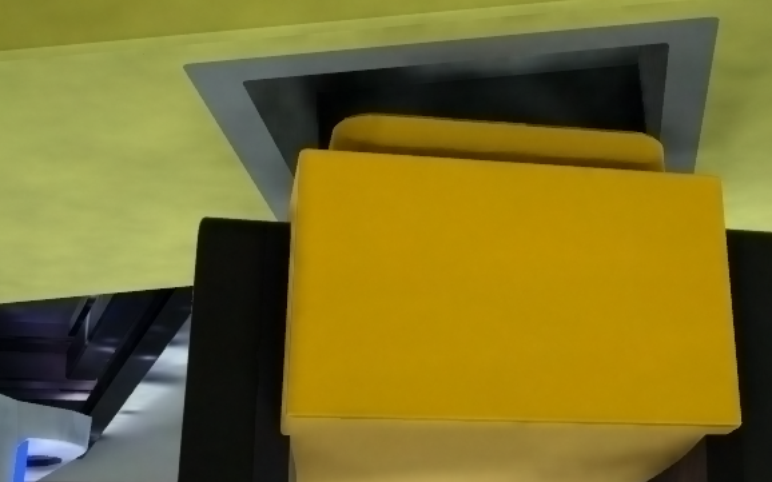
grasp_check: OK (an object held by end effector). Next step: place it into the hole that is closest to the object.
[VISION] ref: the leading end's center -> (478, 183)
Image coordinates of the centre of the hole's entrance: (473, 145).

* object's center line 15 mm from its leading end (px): (479, 355)
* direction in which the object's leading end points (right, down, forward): [-0.03, -0.91, 0.42]
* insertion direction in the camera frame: [-0.09, -0.91, 0.41]
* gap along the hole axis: 3.6 mm
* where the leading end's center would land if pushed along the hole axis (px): (475, 144)
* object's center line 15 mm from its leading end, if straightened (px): (490, 354)

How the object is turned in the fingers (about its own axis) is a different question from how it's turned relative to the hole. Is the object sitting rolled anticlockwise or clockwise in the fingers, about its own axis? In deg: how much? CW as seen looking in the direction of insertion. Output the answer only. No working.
clockwise, 4°

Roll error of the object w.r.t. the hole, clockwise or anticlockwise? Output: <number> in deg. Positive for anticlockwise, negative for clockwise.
-15

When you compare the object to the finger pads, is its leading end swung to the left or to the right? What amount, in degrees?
0°

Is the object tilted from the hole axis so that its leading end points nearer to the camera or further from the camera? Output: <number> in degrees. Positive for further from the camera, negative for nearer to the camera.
0

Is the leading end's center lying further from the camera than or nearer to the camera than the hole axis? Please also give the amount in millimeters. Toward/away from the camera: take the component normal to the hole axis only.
nearer, 0.2 mm
